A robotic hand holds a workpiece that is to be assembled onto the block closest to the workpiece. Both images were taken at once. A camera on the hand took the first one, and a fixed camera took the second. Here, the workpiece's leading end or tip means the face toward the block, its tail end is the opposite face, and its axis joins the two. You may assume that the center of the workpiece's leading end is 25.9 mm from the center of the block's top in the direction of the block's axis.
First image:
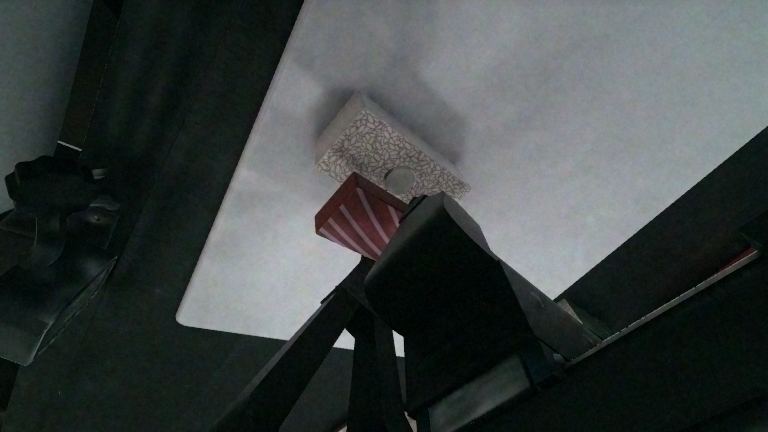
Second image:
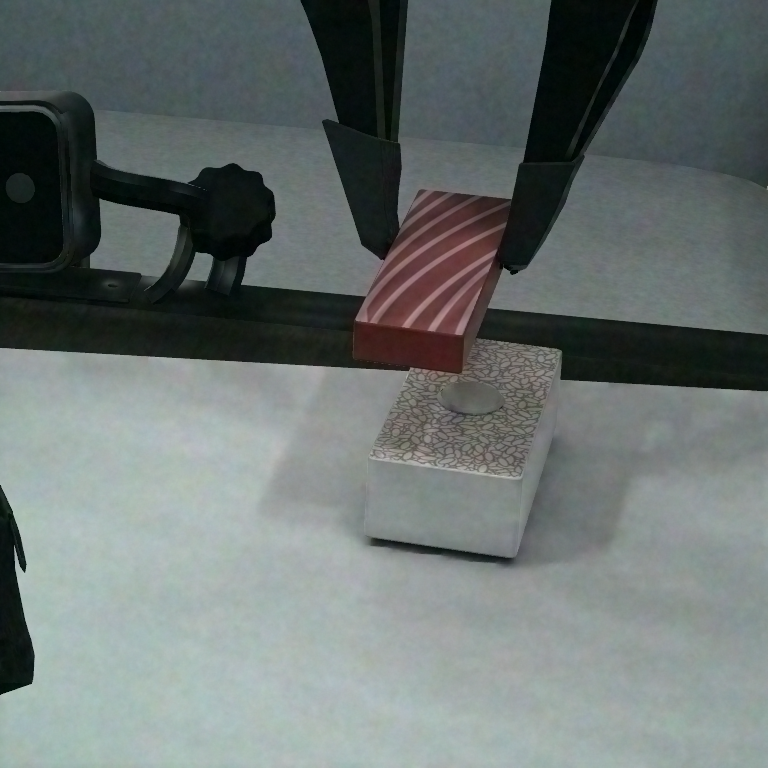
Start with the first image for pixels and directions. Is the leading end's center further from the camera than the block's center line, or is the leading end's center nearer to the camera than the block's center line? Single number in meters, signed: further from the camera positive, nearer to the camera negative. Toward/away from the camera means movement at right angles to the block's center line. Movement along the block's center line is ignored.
0.0075

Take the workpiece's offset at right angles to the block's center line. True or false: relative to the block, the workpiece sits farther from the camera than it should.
True

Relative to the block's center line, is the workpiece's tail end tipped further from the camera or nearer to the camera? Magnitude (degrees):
2° further

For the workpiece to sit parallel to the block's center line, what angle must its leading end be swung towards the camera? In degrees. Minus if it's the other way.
-2

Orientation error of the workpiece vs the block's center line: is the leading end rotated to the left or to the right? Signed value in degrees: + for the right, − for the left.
0

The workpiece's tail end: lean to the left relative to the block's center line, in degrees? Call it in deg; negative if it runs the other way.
0
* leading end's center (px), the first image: x=406, y=234
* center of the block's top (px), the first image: x=400, y=181
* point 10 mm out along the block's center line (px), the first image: x=405, y=194
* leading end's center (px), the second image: x=437, y=295
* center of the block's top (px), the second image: x=471, y=395
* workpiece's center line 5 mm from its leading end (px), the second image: x=438, y=276
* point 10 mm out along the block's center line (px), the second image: x=474, y=356
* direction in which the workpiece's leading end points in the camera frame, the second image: [-0.04, 0.89, 0.46]
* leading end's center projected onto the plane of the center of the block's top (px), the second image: x=431, y=396
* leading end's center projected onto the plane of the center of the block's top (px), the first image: x=392, y=198

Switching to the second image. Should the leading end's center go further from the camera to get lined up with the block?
yes

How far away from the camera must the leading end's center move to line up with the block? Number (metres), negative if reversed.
0.0022

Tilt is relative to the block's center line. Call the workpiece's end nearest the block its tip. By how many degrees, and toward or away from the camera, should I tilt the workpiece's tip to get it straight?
2 degrees, toward the camera.
